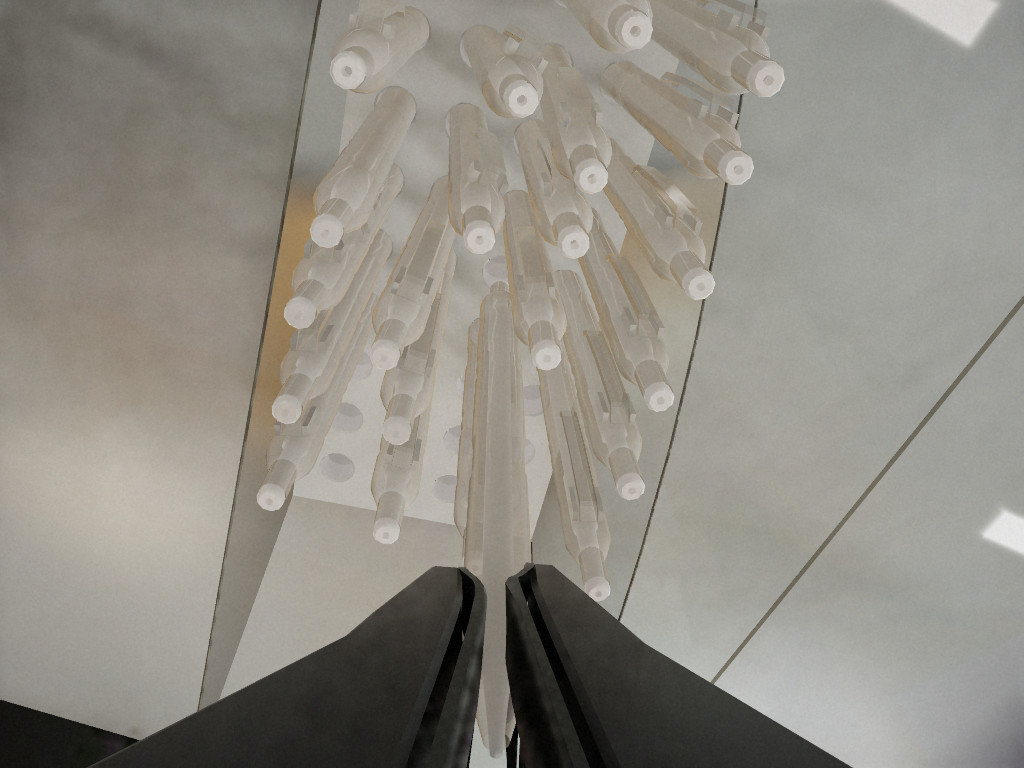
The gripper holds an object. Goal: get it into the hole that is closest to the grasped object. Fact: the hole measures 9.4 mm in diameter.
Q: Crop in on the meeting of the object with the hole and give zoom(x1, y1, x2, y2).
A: zoom(420, 210, 560, 350)
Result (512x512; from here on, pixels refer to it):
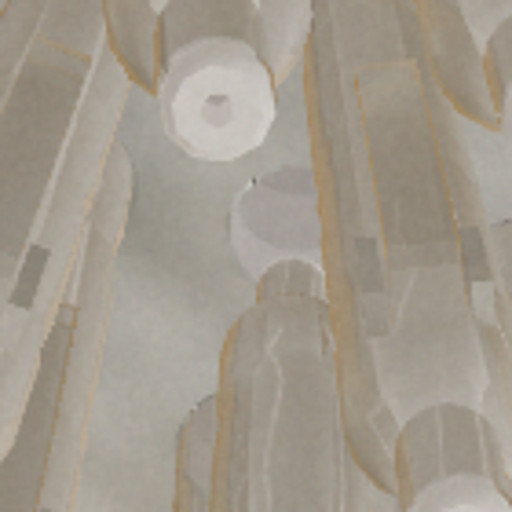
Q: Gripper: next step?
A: Move the object 3.4 mm farther from the camera. Then slide it straight in.
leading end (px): (292, 282)
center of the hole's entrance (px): (297, 234)
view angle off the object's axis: 20°
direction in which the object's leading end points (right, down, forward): [-0.01, -0.45, 0.90]
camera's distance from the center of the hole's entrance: 22.6 cm
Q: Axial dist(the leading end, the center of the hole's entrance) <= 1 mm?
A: no
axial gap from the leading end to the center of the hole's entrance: 17.7 mm
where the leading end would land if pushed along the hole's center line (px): (294, 190)
